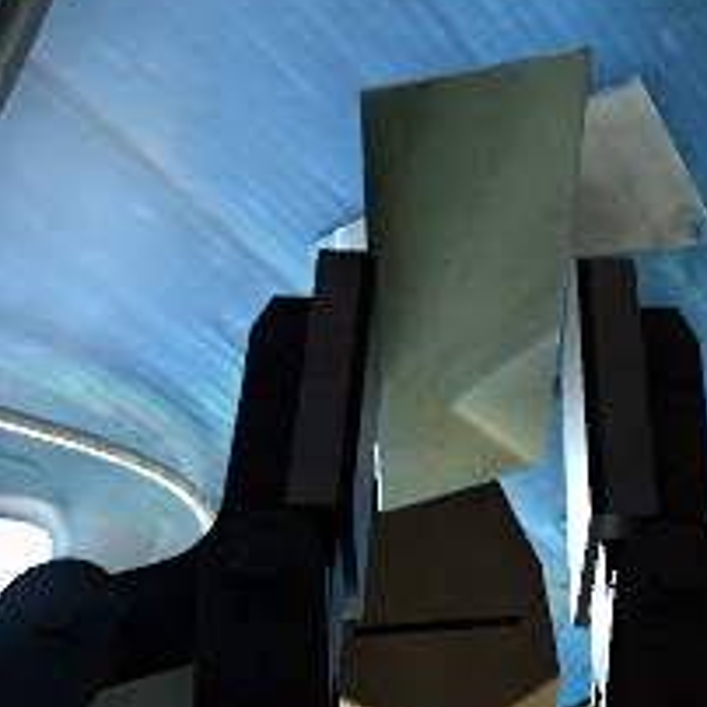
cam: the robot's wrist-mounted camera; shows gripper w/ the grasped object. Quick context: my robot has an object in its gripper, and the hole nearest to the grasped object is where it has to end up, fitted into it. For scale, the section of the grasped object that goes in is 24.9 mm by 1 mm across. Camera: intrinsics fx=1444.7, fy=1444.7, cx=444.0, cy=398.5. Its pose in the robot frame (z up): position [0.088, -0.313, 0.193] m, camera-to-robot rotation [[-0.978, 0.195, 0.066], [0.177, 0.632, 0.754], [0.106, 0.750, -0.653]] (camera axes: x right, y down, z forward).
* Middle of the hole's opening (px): (438, 625)
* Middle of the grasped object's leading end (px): (462, 488)
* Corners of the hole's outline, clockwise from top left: (354, 626), (520, 615), (521, 624), (355, 636)
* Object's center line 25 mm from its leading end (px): (467, 367)
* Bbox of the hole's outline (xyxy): [354, 615, 521, 636]
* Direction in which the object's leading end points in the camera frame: [-0.01, 0.66, 0.75]
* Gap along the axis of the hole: 31 mm
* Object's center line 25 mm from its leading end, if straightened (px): (468, 367)
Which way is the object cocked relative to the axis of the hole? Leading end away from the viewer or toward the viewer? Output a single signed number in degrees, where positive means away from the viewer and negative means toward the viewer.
0
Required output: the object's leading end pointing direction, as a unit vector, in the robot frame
[0.19, 0.98, 0.00]
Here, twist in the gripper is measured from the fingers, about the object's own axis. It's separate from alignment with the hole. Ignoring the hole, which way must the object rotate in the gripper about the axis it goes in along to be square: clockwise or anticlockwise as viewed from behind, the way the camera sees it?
clockwise
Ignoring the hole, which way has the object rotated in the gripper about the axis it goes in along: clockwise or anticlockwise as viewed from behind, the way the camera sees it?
anticlockwise
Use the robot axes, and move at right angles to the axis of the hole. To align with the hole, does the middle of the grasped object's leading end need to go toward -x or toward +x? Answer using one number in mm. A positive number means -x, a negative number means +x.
-3
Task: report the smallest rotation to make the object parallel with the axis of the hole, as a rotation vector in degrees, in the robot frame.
[0, 0, 0]
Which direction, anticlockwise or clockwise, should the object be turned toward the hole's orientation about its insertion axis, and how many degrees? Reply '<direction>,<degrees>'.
clockwise,14
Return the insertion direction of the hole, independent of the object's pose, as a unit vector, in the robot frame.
[0.20, 0.98, 0.00]
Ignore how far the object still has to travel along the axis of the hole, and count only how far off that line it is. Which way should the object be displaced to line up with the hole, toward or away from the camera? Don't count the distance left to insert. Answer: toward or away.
toward
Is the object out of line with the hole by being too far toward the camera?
No
